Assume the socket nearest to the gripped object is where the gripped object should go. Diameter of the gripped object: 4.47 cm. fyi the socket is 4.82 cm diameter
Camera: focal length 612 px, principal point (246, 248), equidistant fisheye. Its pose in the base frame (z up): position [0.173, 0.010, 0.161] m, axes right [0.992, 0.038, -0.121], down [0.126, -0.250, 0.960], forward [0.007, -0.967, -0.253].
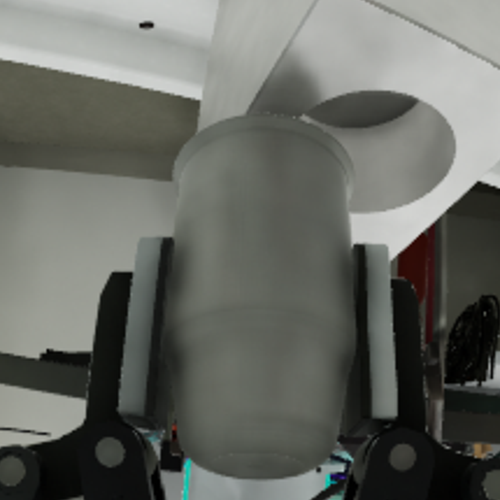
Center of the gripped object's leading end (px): (263, 177)
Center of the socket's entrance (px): (369, 158)
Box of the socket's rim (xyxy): [280, 90, 455, 213]
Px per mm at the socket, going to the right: 3.7
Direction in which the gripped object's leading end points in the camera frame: [0.03, -0.80, 0.60]
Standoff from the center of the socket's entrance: 13.4 mm
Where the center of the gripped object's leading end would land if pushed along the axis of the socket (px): (264, 139)
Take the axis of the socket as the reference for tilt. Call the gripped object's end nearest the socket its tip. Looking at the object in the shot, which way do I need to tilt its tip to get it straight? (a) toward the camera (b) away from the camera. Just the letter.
a
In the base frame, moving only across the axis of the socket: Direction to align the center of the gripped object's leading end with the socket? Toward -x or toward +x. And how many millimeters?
+x, 28.7 mm
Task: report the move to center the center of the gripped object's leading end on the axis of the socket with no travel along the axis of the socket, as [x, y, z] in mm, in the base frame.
[28.7, -3.7, -0.5]
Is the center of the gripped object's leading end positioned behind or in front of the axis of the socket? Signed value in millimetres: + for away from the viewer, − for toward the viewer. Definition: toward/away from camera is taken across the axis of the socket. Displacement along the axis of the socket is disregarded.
-9.1
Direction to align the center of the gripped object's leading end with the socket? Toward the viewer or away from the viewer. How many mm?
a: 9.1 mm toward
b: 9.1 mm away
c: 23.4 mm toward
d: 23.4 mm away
b
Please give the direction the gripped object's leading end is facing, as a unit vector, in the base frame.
[-0.06, -0.38, -0.92]
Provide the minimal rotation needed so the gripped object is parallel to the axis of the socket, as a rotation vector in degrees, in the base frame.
[2, 0, 0]
